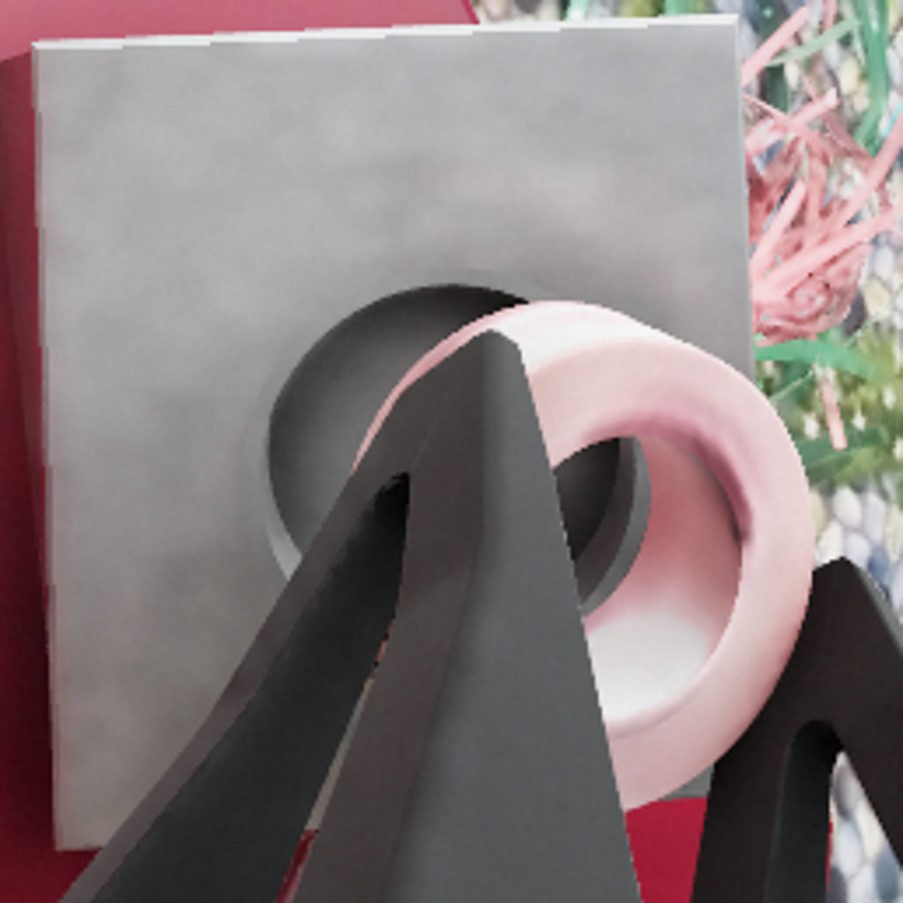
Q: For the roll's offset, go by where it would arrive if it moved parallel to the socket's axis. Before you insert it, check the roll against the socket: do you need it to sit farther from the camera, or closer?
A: Farther
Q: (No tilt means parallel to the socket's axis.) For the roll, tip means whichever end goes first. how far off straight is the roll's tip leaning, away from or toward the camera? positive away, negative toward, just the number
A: -4°
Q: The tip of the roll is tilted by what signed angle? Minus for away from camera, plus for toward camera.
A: +4°
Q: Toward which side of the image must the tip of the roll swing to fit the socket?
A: Right
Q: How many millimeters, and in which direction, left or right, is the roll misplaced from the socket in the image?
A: 9 mm, right
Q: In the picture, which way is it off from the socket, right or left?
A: right
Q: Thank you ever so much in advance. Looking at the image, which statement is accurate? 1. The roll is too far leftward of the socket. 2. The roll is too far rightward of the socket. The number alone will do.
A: 2
